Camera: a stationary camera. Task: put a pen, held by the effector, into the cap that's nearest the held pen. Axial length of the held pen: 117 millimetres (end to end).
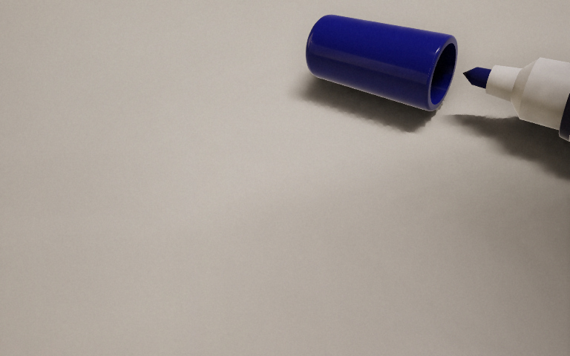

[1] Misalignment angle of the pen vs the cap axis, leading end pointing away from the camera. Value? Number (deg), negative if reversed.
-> 0
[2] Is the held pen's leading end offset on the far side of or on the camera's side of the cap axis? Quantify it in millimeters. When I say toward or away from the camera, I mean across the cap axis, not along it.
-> Camera's side, 1.0 mm
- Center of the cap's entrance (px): (443, 74)
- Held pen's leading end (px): (462, 73)
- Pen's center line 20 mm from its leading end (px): (548, 93)
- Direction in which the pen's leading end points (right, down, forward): [-0.82, -0.31, 0.48]
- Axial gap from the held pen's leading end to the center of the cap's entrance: 4.8 mm
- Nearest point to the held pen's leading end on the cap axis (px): (462, 78)
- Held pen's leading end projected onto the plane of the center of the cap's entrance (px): (443, 68)
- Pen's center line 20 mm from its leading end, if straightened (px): (548, 93)
